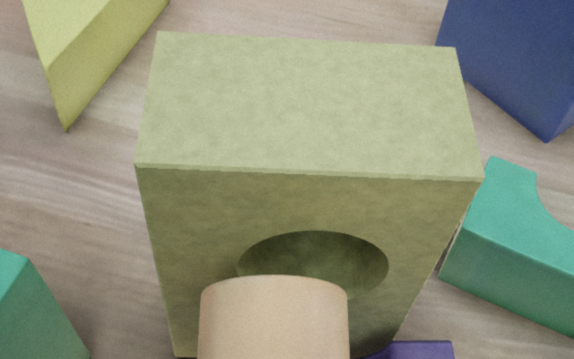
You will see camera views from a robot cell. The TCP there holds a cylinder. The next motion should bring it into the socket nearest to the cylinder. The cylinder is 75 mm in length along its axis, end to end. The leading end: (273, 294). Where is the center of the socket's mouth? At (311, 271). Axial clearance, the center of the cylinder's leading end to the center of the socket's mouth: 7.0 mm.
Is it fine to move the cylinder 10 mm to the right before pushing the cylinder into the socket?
No. Swing the cylinder's rear end 10.6° nearer to the camera, pivoting on its leading end. Then make that move, and slide it straight in.
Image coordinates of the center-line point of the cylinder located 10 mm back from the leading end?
(272, 332)
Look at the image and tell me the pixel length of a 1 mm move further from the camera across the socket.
1.7
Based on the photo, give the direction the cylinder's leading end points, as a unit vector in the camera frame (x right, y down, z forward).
[0.01, -0.91, 0.42]
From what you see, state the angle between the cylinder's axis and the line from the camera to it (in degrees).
75.5
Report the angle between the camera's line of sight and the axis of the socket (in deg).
62.7
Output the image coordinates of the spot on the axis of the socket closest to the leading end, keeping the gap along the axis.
(312, 295)
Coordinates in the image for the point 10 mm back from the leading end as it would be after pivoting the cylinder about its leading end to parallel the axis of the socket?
(273, 330)
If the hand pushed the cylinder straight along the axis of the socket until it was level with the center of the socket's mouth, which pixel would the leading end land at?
(273, 271)
